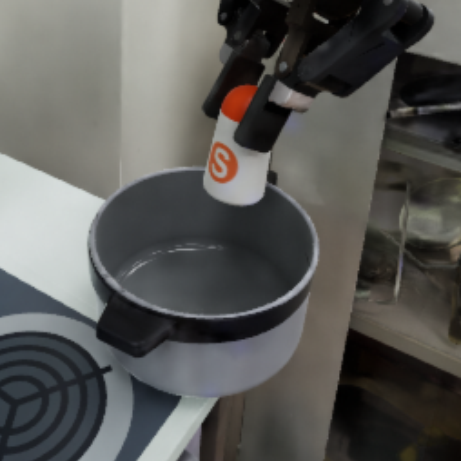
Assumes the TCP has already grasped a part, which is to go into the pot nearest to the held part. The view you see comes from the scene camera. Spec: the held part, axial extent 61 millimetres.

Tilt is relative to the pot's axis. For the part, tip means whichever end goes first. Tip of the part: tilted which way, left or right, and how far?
7° to the left
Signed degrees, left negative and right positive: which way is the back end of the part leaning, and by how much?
+7°
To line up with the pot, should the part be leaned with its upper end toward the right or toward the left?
Its upper end should be leaned toward the left.
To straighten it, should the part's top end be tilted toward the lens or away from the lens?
Toward the lens, 5 degrees.
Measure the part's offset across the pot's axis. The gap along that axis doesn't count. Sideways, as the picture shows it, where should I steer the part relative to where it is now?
Further left
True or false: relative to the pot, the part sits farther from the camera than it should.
True
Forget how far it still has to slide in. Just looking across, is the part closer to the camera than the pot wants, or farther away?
farther away
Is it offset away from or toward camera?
Away
